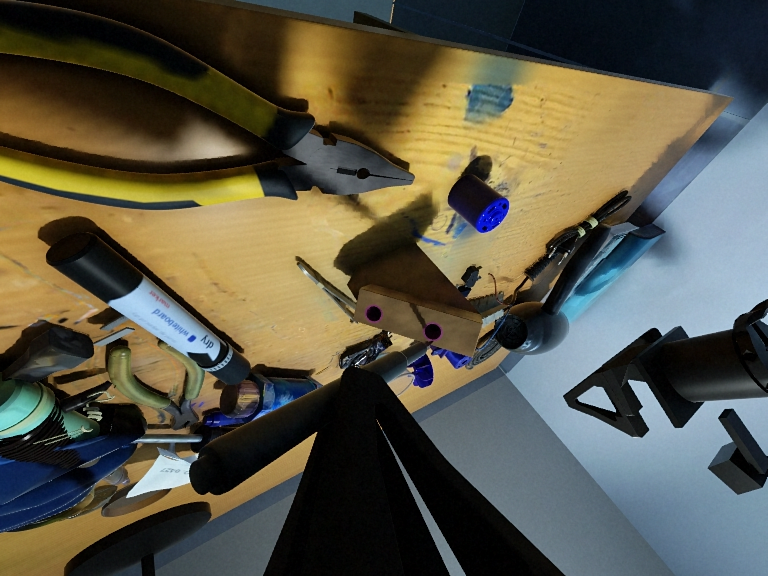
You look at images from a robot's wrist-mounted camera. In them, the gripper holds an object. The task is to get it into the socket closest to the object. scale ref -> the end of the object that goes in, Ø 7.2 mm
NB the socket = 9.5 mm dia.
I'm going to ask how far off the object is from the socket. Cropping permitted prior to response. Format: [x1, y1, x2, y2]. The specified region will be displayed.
[370, 290, 470, 390]
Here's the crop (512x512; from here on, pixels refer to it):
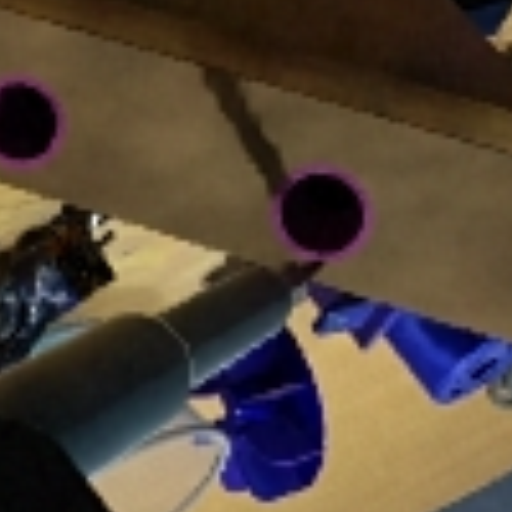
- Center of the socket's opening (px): [321, 214]
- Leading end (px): [317, 266]
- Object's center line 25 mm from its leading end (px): [235, 314]
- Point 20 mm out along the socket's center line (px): [302, 266]
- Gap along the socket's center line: 2.1 mm
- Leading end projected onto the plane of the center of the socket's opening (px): [319, 261]
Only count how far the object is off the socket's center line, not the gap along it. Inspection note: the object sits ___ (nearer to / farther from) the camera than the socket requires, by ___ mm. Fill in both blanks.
Farther from, 5.4 mm
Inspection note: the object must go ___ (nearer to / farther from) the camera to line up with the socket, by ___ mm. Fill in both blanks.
Nearer to, 5.4 mm
